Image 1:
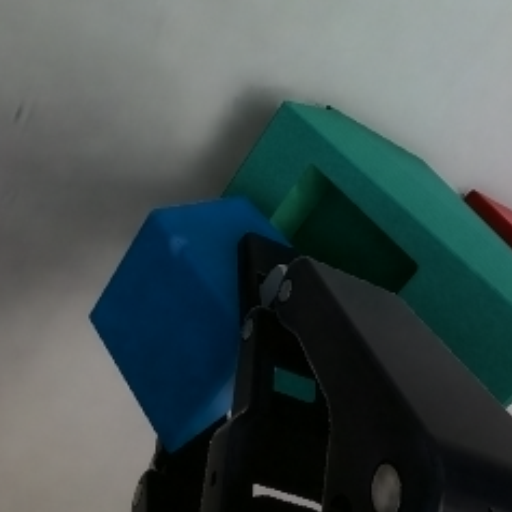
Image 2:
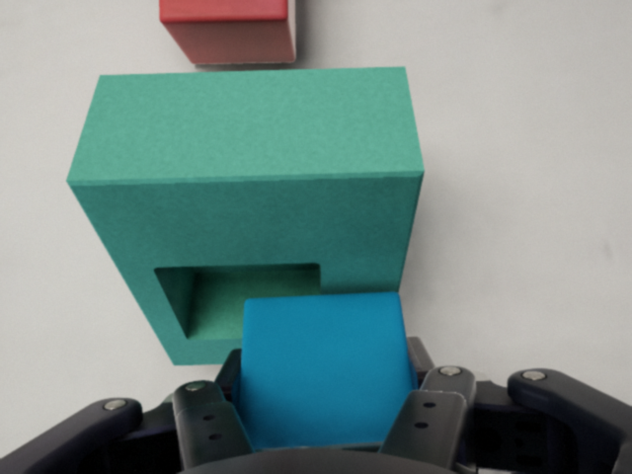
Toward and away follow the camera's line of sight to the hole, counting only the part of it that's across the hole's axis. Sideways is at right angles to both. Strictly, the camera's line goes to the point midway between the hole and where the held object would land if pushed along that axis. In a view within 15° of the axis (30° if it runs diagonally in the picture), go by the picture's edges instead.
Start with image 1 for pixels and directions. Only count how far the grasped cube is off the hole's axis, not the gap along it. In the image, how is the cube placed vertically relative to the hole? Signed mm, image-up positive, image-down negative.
-1.4 mm

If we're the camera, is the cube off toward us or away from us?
away from us

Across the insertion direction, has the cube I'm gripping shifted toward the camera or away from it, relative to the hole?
It has shifted away from the camera.

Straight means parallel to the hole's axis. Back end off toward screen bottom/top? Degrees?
Toward screen bottom, 3°

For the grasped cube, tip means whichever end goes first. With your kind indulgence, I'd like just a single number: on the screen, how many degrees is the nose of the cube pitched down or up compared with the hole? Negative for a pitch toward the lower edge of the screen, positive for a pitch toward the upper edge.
+3°

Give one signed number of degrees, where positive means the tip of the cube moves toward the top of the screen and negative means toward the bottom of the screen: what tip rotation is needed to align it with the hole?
-3
